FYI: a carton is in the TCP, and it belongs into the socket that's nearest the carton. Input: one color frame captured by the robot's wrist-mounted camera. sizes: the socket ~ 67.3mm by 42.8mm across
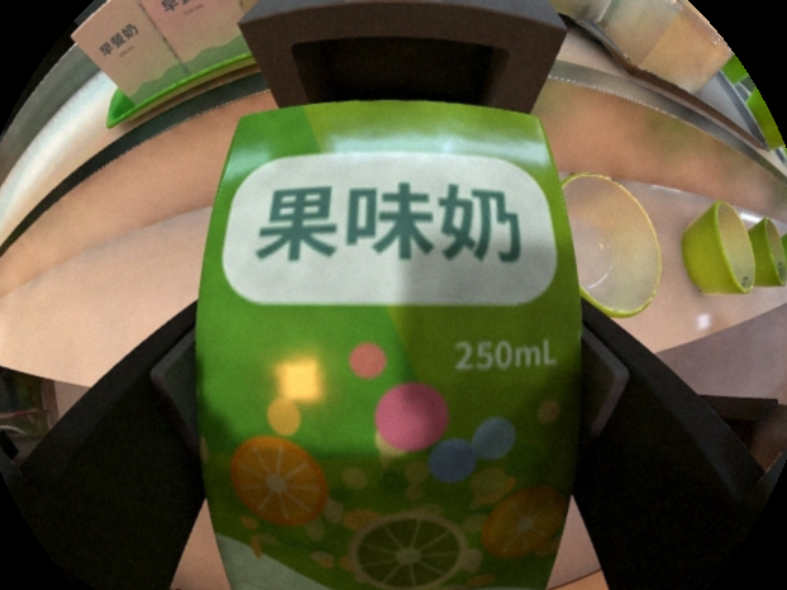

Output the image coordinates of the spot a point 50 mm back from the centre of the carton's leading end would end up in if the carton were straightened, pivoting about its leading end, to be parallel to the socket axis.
(366, 359)
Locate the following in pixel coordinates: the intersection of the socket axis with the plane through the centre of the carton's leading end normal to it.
(388, 169)
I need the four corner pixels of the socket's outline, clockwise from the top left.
(287, 45), (513, 50), (484, 136), (318, 128)
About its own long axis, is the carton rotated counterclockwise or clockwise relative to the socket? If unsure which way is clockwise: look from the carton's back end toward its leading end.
clockwise
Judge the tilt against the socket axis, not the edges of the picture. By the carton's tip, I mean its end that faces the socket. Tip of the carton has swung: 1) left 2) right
1
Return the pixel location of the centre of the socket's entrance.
(399, 87)
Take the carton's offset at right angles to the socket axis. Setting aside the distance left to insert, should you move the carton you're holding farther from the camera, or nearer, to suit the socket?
Farther
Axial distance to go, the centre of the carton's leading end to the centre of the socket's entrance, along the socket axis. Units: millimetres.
36.5 mm
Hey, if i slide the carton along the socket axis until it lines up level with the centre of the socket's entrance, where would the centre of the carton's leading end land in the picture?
(401, 74)
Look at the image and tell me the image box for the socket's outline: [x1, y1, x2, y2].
[287, 45, 513, 136]
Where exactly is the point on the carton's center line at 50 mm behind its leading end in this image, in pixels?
(388, 360)
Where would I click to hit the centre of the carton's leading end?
(390, 156)
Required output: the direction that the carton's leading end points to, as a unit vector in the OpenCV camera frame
[0.01, -0.99, 0.15]
